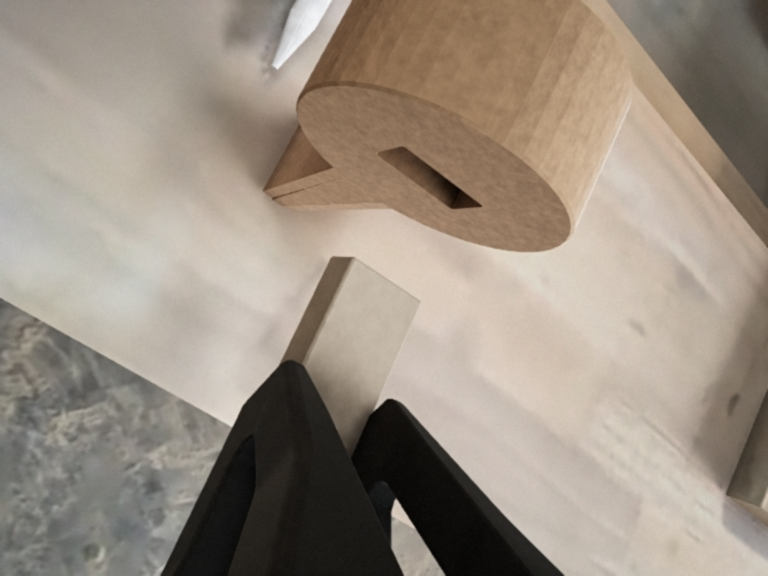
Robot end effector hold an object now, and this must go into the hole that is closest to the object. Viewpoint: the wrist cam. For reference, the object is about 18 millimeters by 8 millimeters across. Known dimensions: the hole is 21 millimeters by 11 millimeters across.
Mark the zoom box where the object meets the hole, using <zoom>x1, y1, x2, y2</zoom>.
<zoom>240, 40, 670, 470</zoom>
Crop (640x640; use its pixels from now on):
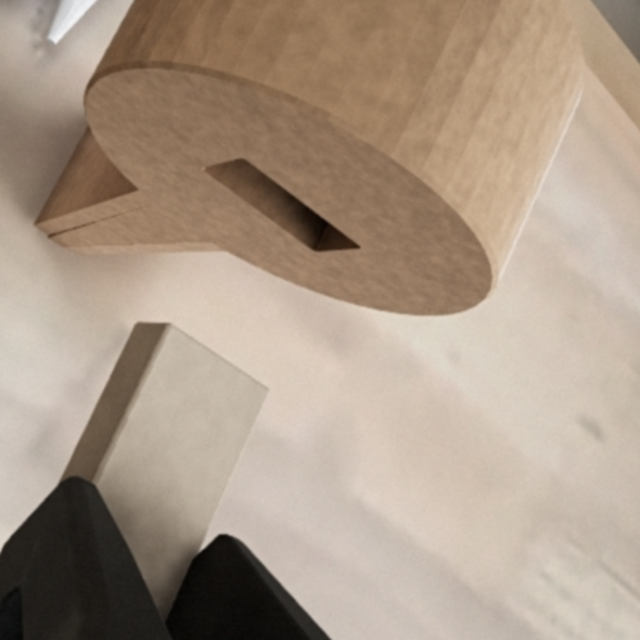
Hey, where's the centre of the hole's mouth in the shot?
(281,208)
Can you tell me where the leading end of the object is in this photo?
(204,355)
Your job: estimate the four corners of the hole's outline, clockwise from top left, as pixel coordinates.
(200,168), (243,157), (362,248), (314,251)
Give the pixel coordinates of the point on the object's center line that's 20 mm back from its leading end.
(138,499)
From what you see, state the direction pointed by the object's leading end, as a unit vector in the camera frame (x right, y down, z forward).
[0.40, -0.89, 0.23]
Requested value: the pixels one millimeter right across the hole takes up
7.7
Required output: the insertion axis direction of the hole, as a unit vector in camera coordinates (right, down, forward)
[0.44, -0.88, 0.18]
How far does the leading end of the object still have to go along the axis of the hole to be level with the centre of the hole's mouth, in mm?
22 mm
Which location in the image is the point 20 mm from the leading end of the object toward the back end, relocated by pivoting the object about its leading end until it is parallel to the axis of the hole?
(133,497)
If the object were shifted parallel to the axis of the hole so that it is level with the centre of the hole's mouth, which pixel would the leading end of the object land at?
(278,207)
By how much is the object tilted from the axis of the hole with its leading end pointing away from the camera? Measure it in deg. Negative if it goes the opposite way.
3
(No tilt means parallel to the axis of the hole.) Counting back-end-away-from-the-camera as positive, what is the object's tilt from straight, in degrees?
-3 degrees
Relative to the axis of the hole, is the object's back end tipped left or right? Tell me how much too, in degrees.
Right, 2°
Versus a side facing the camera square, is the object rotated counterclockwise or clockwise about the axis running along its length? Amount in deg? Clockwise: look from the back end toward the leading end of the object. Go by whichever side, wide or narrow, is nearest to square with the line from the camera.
Clockwise, 33°
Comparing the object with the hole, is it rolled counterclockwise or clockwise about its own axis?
Clockwise
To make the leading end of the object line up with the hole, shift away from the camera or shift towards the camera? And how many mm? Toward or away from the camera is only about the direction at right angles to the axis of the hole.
0 mm
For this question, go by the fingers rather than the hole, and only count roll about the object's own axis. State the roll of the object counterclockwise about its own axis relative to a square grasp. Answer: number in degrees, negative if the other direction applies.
-7
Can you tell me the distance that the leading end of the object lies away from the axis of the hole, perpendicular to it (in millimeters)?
1 mm
